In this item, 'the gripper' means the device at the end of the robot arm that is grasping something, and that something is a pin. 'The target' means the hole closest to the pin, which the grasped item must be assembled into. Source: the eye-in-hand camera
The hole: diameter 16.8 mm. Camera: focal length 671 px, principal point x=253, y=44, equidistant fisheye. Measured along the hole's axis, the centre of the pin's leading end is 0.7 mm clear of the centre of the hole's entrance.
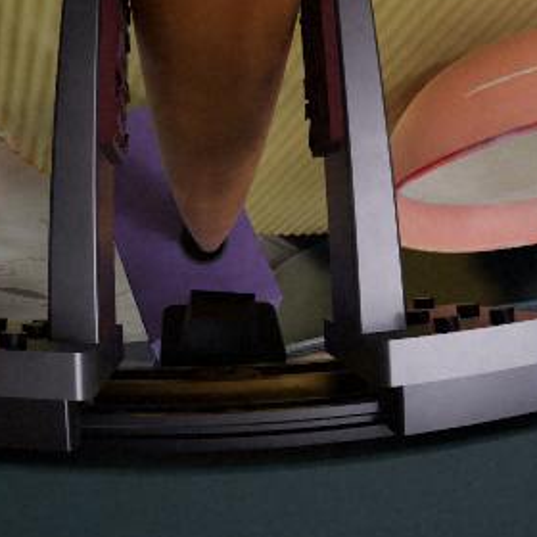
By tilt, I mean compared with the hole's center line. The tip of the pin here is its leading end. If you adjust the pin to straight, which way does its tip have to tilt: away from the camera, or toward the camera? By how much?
Toward the camera, 4 degrees
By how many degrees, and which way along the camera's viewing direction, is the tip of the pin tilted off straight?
4° away from the camera
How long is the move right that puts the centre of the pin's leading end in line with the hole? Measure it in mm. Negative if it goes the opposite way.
-2.3
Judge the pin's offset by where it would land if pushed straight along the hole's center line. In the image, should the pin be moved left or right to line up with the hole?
Left
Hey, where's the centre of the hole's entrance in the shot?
x=203, y=241
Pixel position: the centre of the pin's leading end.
x=209, y=242
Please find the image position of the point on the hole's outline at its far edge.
x=202, y=221
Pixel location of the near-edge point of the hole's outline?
x=203, y=261
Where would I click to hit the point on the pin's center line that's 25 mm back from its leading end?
x=209, y=226
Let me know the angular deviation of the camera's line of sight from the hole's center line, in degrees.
19 degrees
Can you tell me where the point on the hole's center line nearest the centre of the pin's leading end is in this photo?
x=203, y=240
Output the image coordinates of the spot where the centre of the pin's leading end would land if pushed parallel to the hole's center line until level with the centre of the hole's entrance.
x=209, y=243
